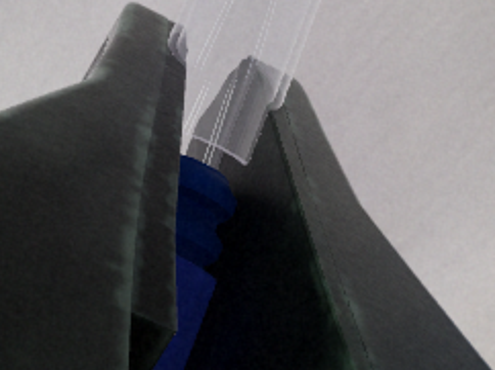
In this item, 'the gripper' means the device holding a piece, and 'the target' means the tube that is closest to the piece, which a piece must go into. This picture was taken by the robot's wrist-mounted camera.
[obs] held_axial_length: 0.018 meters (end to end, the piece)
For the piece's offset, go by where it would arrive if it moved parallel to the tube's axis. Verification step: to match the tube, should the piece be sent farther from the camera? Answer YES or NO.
YES
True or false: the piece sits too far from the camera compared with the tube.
False
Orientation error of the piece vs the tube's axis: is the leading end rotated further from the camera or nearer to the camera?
Further
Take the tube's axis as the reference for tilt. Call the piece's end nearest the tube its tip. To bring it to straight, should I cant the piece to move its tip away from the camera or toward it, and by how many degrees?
Tip toward the camera, 5.5°
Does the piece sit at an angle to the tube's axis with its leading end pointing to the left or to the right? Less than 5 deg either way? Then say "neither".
neither
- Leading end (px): (189, 171)
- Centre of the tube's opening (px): (193, 152)
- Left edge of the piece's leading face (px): (135, 150)
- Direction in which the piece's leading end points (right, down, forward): [0.34, -0.87, 0.35]
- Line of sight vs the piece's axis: 71.7 deg
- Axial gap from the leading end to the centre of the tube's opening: 2.2 mm
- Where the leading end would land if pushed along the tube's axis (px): (197, 149)
